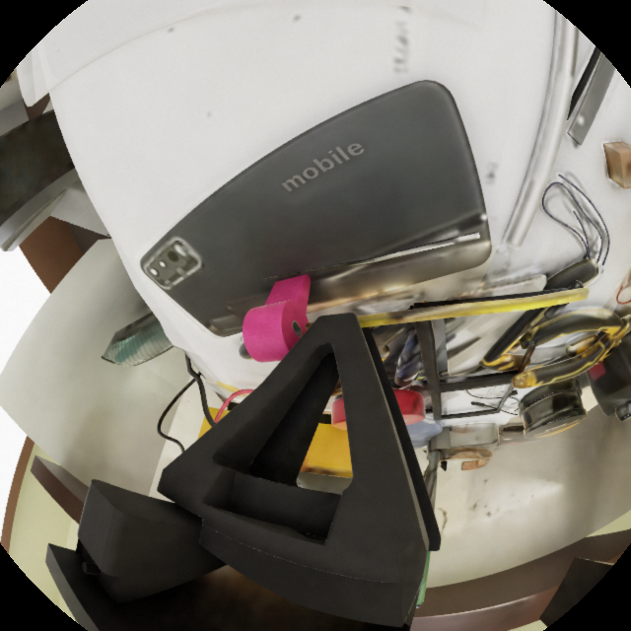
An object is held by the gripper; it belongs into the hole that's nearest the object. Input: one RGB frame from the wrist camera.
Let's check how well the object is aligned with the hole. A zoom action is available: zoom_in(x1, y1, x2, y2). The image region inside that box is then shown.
zoom_in(250, 280, 370, 400)
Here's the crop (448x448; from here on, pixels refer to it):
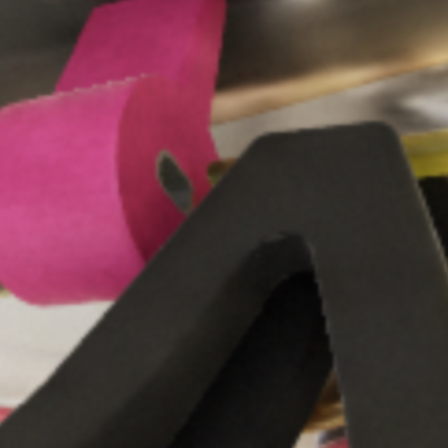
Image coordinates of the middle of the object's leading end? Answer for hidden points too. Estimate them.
x=214, y=180
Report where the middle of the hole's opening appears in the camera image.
x=175, y=182
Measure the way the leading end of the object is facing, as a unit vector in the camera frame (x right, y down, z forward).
[-0.90, 0.12, 0.42]
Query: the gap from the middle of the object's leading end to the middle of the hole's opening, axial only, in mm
1.5 mm
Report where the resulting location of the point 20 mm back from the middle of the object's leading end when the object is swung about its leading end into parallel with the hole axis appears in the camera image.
x=399, y=151
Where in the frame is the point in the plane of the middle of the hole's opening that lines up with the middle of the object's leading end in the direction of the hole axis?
x=202, y=182
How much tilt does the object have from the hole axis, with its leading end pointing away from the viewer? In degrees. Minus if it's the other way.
+1
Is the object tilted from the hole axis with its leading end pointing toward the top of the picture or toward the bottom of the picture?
up
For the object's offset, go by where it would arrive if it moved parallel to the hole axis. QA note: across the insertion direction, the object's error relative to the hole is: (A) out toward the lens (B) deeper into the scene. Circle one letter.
B
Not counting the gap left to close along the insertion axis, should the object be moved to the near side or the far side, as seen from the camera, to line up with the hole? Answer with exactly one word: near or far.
near
